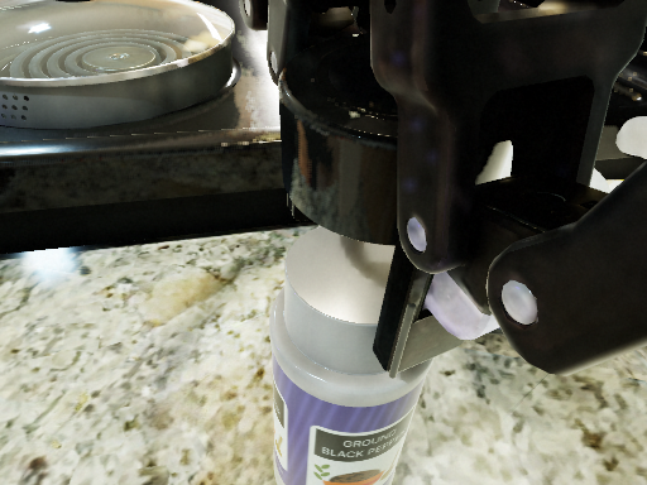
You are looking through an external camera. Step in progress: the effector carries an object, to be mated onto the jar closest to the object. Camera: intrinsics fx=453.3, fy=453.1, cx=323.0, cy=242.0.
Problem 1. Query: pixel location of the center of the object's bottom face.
(386, 172)

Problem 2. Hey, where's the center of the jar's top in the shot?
(361, 265)

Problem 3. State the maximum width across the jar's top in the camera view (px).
155 px

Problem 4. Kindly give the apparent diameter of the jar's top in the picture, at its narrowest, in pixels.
103 px

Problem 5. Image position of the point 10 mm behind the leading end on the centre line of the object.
(392, 131)

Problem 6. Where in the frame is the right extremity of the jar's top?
(439, 278)

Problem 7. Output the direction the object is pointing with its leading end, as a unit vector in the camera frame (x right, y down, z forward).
[-0.01, 0.71, 0.71]

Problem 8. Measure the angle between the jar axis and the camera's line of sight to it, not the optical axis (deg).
49°

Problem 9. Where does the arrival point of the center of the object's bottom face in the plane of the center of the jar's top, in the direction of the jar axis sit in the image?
(371, 266)

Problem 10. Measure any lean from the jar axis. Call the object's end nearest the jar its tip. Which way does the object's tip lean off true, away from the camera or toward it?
Away

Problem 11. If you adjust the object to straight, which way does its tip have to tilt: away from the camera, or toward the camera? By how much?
Toward the camera, 6 degrees

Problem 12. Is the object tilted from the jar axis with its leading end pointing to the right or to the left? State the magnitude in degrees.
Right, 1°
